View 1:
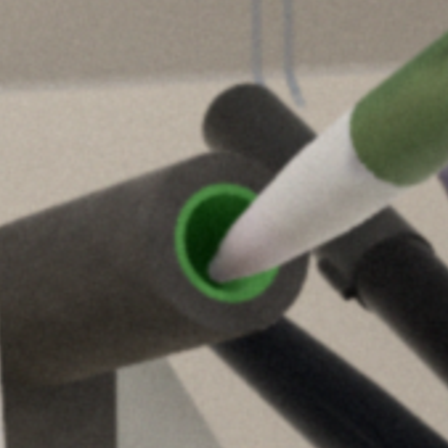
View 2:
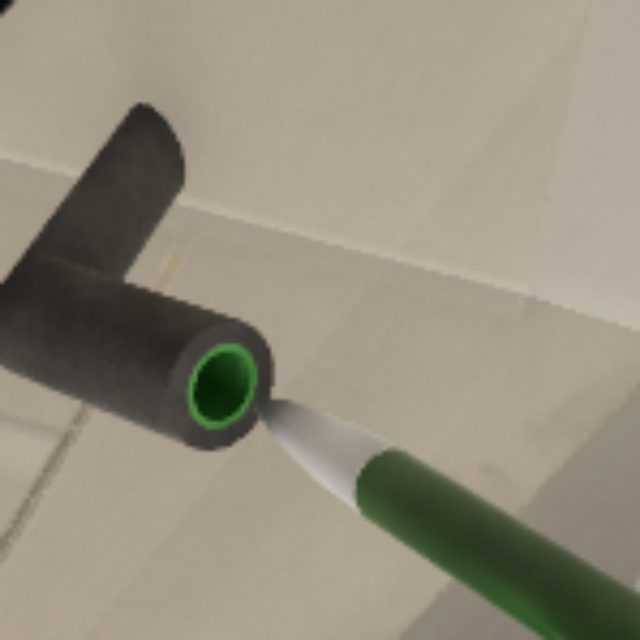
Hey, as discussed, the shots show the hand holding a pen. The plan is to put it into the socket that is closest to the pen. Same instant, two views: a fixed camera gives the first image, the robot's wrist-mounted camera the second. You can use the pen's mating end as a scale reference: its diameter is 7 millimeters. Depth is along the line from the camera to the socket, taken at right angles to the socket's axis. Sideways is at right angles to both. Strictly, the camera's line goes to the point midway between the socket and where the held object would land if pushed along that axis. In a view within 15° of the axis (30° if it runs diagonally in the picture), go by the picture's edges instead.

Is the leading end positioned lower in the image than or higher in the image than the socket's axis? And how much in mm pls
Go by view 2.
Lower, 0.4 mm
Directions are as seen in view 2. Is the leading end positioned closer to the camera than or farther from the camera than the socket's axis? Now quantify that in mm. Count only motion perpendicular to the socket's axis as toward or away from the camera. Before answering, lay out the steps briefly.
View 2: leading end at (258, 402), socket at (222, 385)
View 1: leading end at (213, 275), socket at (228, 242)
Let g be the gap along the axis, d the offset away from view 2's camera, and s the offset downward in view 2
s ≈ 0.4 mm
In view 2 it looks 4.9 mm out along the axis: 0.67 g + 0.75 d = 4.9
In view 1 it looks -2.2 mm out along the axis: 0.49 g - 0.7 d - 0.52 s = -2.2
Solving: g = 2.3 mm, d = 4.5 mm
So: Farther, 4.5 mm
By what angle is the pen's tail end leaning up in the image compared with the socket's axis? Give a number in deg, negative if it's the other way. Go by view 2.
-6
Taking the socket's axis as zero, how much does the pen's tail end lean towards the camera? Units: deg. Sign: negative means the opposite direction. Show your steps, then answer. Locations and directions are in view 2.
If it were straight, the pen would be seen about 43° from end-on
It's seen about 32° from end-on
Its tail end leans 43 - 32 = 11° closer to the camera, so its leading end points farther from the camera
So: 11
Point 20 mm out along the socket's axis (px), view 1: (339, 208)
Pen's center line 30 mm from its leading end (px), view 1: (383, 147)
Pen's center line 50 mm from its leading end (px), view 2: (475, 541)
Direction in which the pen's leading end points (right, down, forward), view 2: [-0.57, -0.18, 0.80]
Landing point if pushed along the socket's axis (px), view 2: (246, 398)
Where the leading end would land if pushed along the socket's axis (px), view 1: (201, 279)
